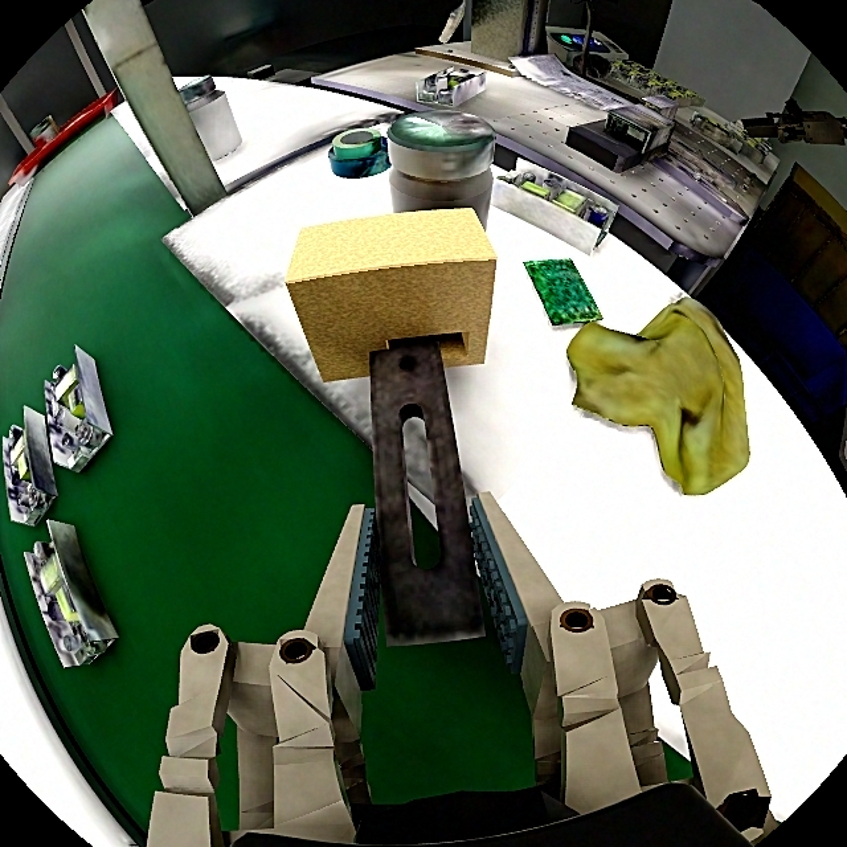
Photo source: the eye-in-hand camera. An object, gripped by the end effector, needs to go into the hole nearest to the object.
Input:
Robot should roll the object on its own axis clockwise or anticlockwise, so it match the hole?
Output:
clockwise
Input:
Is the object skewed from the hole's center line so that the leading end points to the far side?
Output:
no
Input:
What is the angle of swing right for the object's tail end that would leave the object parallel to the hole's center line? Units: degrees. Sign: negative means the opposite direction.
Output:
1
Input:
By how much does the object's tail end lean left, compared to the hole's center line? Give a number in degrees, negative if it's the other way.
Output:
1
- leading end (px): (405, 353)
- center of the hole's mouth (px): (428, 348)
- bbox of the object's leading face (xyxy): [369, 340, 440, 366]
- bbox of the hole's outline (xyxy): [385, 331, 469, 364]
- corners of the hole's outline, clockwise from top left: (385, 340), (469, 331), (467, 356), (389, 364)
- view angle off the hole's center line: 47°
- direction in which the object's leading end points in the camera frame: [-0.10, -0.86, 0.50]
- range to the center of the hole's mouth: 16.4 cm
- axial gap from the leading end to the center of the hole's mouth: 1.6 mm
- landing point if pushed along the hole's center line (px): (405, 351)
